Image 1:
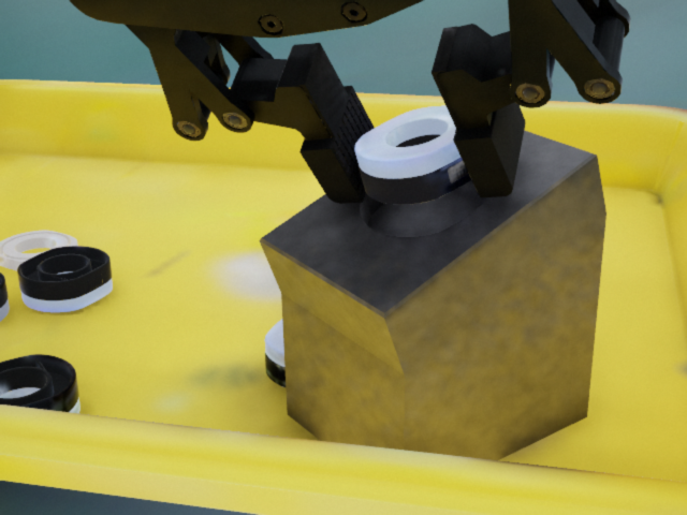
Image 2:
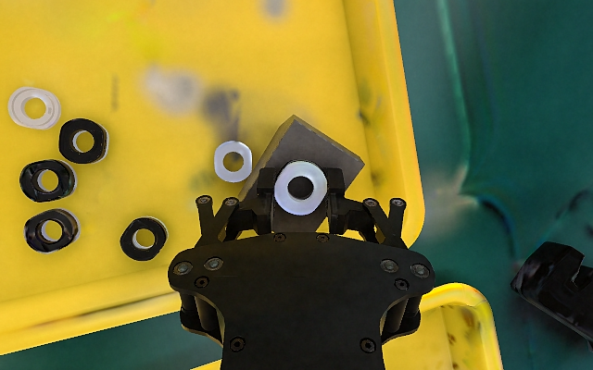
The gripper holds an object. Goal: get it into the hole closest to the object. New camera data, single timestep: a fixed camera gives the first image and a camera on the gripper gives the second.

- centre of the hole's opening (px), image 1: [427, 192]
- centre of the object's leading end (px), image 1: [426, 173]
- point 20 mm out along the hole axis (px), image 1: [405, 114]
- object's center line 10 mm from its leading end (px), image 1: [416, 132]
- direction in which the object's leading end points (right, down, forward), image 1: [0.26, 0.85, 0.47]
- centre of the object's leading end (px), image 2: [300, 184]
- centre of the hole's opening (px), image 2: [300, 186]
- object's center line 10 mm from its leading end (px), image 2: [300, 189]
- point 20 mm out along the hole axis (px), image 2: [301, 200]
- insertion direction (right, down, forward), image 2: [-0.03, -0.35, 0.94]
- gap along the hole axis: 3.5 mm
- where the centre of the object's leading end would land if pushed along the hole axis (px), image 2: [300, 182]
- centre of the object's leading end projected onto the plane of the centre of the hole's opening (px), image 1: [430, 187]

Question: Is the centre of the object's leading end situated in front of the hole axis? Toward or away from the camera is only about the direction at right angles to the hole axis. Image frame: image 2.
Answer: yes

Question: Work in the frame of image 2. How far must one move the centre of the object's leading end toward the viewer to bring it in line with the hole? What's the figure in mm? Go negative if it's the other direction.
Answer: -2.1

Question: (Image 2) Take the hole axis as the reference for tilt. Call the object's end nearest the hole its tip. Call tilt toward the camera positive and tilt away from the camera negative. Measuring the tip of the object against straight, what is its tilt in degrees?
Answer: -8°

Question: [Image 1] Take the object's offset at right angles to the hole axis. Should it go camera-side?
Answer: Yes.
